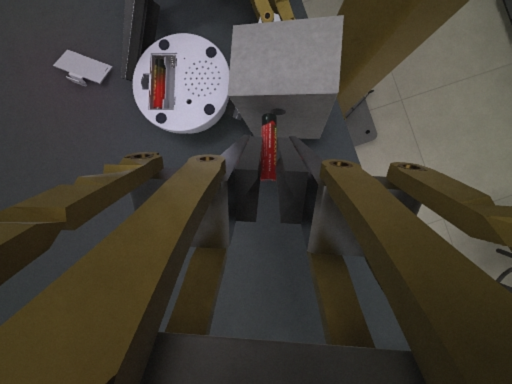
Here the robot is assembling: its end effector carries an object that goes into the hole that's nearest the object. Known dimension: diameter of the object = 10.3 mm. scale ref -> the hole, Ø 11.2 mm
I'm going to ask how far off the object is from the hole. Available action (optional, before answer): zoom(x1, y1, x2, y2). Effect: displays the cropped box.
zoom(220, 70, 320, 170)
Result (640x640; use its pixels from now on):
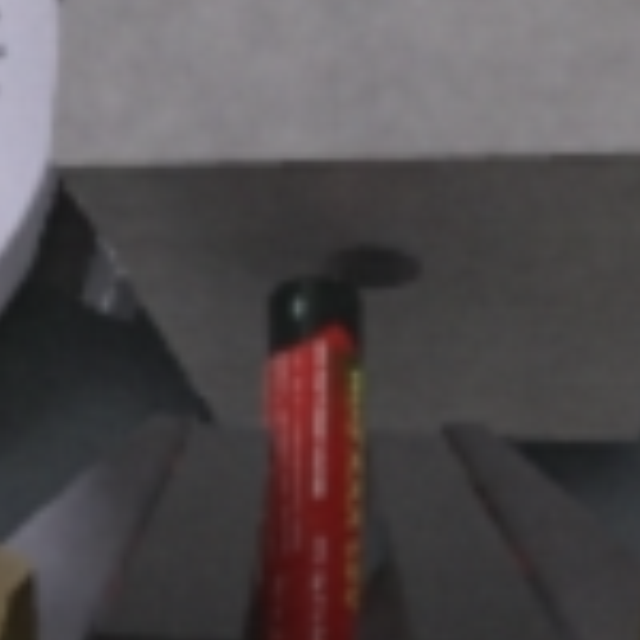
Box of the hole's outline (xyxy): [320, 245, 422, 289]
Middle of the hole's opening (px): (371,268)
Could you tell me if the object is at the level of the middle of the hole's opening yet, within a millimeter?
No
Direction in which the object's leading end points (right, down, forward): [0.02, -0.99, 0.11]
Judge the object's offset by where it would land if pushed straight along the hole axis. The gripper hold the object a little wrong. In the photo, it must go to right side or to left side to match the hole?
Right side
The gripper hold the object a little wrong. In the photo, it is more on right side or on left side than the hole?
Left side
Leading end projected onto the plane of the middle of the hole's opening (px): (318,234)
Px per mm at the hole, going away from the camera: 3.9
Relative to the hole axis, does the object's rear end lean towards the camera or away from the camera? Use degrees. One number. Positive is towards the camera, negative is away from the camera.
5
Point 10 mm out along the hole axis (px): (364,357)
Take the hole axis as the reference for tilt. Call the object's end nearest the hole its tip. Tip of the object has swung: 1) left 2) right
1
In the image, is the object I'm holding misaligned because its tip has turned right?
No
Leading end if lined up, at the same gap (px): (367,320)
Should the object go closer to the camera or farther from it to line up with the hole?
Farther
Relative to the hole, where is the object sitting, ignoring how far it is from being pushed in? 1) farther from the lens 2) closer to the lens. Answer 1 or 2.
2
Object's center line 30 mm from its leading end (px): (310,568)
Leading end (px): (314,289)
